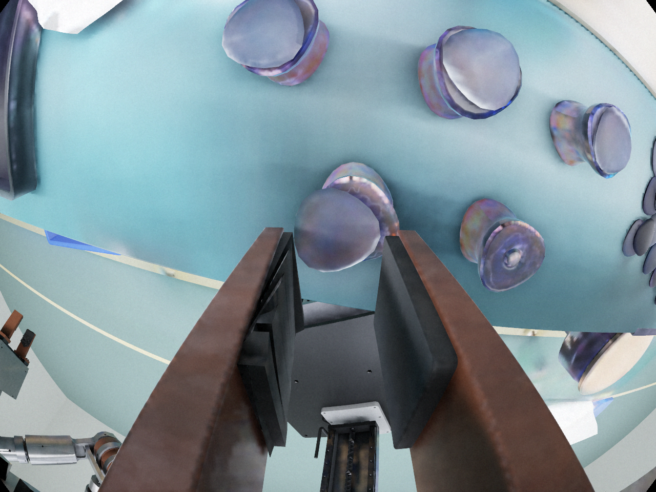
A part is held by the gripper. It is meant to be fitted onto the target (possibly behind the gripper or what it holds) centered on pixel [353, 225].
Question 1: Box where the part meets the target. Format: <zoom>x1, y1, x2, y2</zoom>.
<zoom>230, 90, 460, 320</zoom>
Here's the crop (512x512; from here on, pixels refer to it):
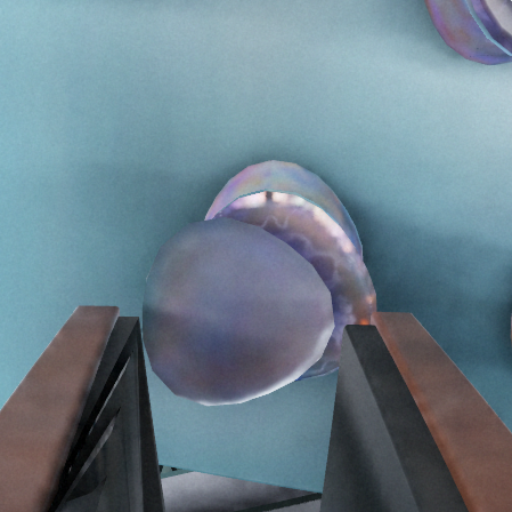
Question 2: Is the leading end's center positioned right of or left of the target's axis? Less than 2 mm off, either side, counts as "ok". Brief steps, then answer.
Leading end at [232, 314], target at [273, 300]
Gap along the axis ≈ 4.9 mm
Pushed straight on, it lands at [236, 297]
Its miss has a component of 37.0 px left
Scale that way ≈ 8.99 px/mm
Offset = 37.0 / 8.99 = 4.1 mm
Answer: Left
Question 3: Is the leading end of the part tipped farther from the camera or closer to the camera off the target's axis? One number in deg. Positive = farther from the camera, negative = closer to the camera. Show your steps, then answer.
Leading end at [232, 314]
10 mm back along its center line: [235, 346]
If it were straight, that would be at [222, 358]
The difference has a component of 13.0 px closer to the camera
At about 10.01 px/mm, that's 13.0 / 10.01 = 1.3 mm
Its rear end leans asin(1.3 / 10) = 7° that way, so its leading end points farther from the camera
Answer: 7
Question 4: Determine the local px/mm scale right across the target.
9.0
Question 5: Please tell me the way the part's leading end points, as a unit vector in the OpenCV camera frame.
[0.00, -0.33, 0.94]
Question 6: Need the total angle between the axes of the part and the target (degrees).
9°
